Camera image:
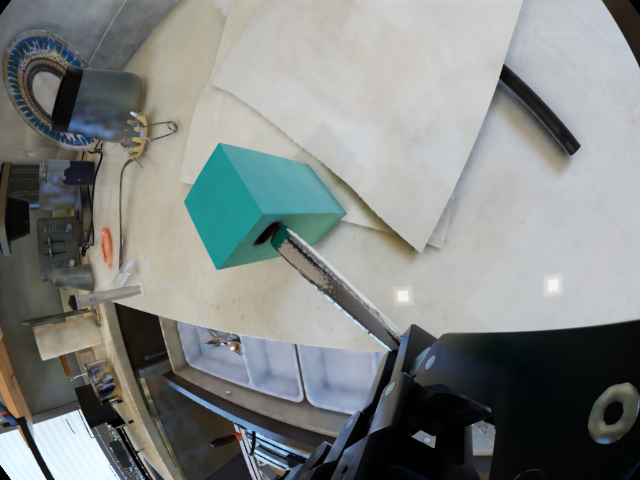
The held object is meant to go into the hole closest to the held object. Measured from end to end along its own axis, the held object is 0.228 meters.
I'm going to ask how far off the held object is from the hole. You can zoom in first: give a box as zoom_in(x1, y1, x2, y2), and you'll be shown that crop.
zoom_in(210, 210, 330, 330)
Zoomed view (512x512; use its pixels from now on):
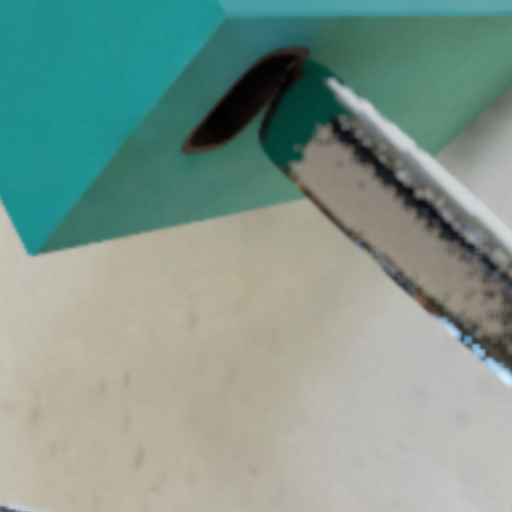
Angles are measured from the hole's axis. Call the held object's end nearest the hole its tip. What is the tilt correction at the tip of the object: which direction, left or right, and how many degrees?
Right, 11°
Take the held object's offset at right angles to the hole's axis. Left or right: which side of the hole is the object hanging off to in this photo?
right
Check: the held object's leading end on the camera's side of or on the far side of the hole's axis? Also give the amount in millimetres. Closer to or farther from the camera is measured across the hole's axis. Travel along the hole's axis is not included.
0 mm
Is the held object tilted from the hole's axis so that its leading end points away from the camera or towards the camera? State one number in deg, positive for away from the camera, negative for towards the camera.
16
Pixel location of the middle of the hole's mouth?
[244, 101]
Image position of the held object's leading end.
[278, 95]
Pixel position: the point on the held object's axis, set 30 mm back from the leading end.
[430, 237]
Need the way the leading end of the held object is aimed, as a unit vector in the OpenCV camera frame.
[-0.67, -0.56, 0.48]
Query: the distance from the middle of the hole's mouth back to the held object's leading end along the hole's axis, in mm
2 mm
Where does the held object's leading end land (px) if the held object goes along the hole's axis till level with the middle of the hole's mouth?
[271, 83]
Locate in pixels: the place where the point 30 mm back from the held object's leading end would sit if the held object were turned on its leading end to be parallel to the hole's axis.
[404, 286]
